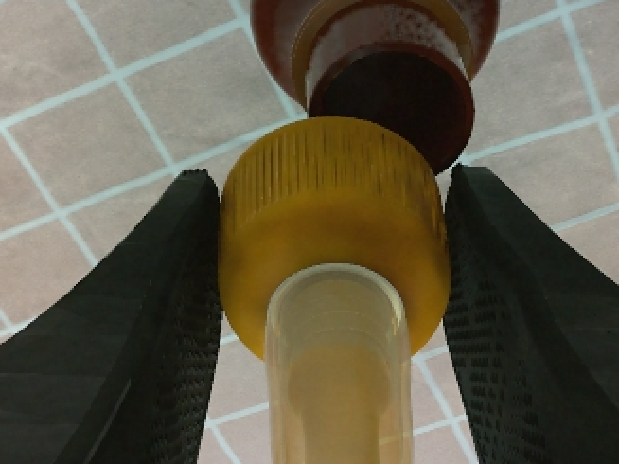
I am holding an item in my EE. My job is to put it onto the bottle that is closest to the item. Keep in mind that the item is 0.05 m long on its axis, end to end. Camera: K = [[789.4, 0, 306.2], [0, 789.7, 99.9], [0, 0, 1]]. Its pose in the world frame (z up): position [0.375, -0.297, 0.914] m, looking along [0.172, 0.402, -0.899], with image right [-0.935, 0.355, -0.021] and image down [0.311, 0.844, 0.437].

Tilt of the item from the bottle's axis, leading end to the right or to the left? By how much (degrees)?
1 degree left

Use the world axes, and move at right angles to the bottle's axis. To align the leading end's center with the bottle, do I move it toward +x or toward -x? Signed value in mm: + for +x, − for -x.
-12.8

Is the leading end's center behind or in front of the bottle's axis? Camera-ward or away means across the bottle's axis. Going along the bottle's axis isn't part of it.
behind

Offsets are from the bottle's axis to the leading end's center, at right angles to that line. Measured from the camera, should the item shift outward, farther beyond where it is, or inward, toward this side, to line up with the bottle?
Inward

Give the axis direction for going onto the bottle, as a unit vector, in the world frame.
[0.00, 0.00, -1.00]

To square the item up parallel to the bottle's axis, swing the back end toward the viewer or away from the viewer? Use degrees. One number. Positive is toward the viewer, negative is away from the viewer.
1

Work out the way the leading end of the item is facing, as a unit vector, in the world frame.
[0.00, -0.03, -1.00]

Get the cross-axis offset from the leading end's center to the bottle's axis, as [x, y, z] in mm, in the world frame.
[-12.8, -9.4, 0.0]

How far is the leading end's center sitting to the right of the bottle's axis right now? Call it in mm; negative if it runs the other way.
-9.9

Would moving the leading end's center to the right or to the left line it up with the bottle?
right
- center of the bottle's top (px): [391, 119]
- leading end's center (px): [330, 211]
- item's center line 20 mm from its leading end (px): [333, 304]
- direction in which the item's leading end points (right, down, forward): [0.01, -0.46, 0.89]
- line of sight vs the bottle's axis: 28 degrees
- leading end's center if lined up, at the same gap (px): [393, 132]
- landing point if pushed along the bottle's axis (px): [330, 196]
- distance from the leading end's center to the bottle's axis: 15.8 mm
